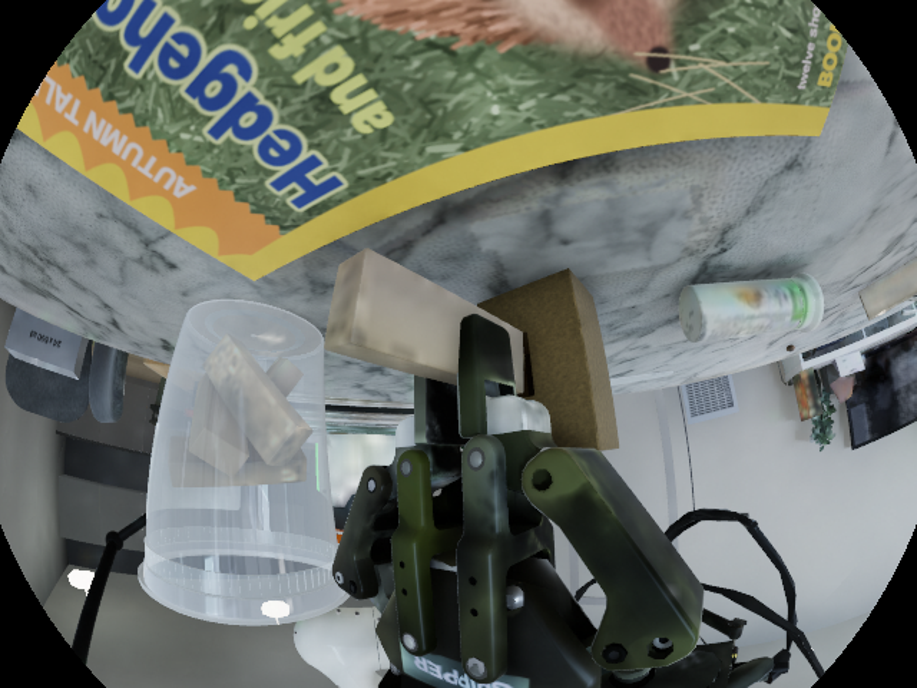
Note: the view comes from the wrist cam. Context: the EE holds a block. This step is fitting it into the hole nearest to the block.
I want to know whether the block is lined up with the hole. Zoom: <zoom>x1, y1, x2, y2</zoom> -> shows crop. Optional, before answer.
<zoom>330, 210, 610, 490</zoom>
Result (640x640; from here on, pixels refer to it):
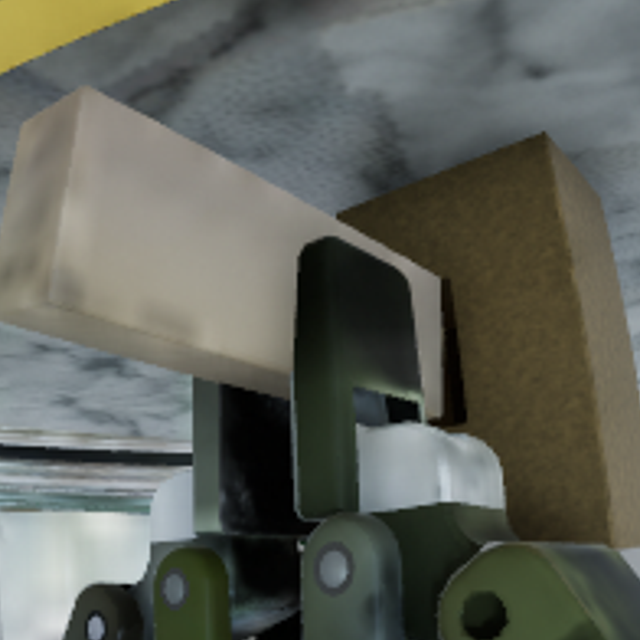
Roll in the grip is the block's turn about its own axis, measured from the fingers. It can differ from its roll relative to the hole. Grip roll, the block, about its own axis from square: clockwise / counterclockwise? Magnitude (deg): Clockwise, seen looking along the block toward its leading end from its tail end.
Clockwise, 7°
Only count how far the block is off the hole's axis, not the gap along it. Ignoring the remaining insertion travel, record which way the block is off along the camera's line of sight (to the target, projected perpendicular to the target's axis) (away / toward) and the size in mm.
Away, 2 mm
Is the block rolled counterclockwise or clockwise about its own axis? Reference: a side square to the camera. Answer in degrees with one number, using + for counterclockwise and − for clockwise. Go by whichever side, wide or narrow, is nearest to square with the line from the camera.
26
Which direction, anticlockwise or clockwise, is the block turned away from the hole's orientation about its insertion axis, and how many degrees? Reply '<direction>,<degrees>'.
clockwise,6
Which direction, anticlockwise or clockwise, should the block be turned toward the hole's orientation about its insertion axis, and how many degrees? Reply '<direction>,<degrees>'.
anticlockwise,6
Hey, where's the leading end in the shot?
(408, 351)
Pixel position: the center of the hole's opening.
(419, 356)
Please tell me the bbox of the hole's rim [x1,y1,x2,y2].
[376, 273, 467, 439]
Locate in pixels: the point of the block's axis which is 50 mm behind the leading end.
(197, 267)
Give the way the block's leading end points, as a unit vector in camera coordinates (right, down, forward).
[0.65, 0.26, 0.72]
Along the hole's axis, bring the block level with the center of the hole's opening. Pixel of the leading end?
(413, 352)
